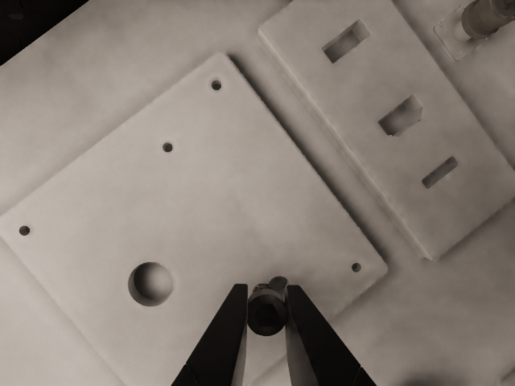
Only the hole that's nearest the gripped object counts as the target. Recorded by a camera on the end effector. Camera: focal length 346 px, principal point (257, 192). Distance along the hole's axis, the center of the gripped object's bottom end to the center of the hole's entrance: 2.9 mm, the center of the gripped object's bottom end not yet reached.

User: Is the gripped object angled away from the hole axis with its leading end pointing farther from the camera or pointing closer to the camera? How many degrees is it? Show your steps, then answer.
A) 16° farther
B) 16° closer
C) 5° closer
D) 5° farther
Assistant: If it were straight, the gripped object would be seen about 18° from end-on
It's seen about 13° from end-on
Its back end leans 18 - 13 = 5° closer to the camera, so its leading end points farther from the camera
Answer: D

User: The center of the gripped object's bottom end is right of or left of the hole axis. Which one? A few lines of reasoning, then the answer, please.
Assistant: Leading end at (262, 293), hole at (279, 287)
Gap along the axis ≈ 2.9 mm
Pushed straight in, it lands at (261, 291)
Its miss has a component of 17.7 px left
Scale that way ≈ 2.54 px/mm
Offset = 17.7 / 2.54 = 7.0 mm
Answer: left

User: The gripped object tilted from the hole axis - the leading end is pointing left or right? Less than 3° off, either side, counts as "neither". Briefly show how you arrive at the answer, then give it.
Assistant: Leading end at (262, 293)
20 mm back along its center line: (265, 307)
If it were straight, that would be at (267, 312)
The difference has a component of 0.4 px left
At about 3.07 px/mm, that's 0.4 / 3.07 = 0.1 mm
Its back end leans asin(0.1 / 20) = 0° that way
Answer: neither
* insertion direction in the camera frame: [-0.06, -0.03, 1.00]
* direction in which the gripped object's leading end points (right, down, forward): [-0.03, 0.05, 1.00]
